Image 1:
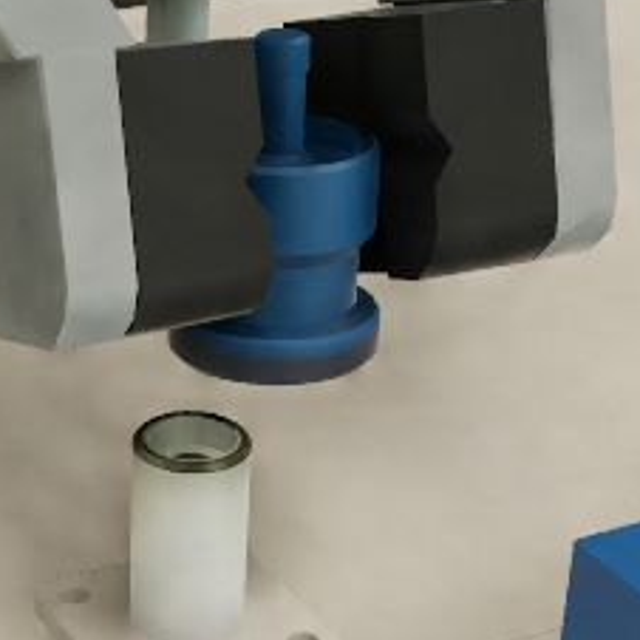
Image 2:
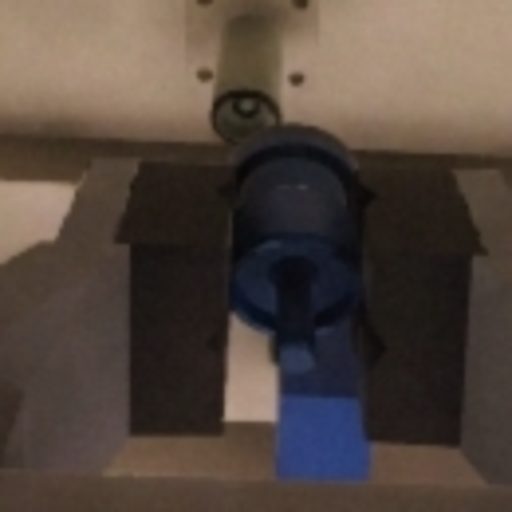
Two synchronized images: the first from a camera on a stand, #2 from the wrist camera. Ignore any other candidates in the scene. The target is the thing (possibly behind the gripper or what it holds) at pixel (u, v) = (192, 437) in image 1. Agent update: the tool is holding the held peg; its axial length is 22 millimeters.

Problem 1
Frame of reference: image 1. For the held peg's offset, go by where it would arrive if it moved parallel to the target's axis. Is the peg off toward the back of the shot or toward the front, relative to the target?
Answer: Toward the back
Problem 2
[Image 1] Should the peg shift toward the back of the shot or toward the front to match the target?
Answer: Toward the front
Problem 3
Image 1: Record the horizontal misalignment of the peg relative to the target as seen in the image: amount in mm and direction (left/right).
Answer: 5.3 mm right
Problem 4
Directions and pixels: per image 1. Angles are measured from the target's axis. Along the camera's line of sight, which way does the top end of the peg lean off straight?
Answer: Away from the camera
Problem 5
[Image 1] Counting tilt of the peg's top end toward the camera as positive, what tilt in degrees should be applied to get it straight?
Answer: 4°
